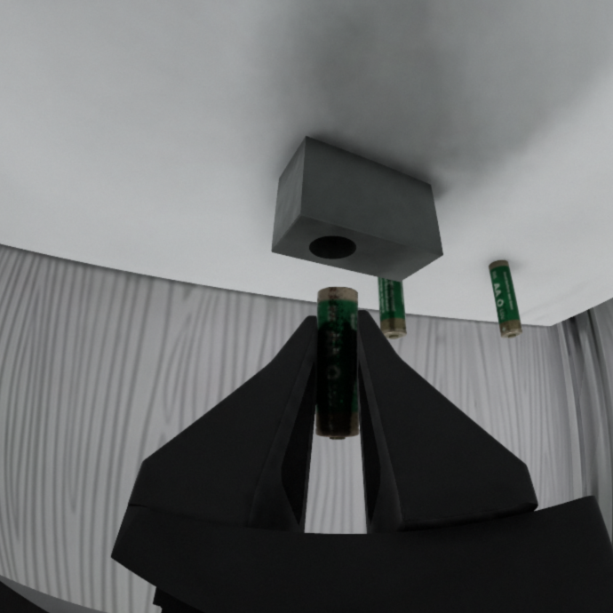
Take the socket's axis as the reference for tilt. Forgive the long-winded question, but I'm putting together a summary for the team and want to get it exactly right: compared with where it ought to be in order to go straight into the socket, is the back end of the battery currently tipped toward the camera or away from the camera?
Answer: Away
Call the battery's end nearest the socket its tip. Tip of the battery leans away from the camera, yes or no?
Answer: No
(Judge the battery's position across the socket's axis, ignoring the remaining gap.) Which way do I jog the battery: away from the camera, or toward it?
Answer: toward
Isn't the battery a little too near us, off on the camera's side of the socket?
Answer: No
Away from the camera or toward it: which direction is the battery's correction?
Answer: Toward the camera.
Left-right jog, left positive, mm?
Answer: 1.7 mm
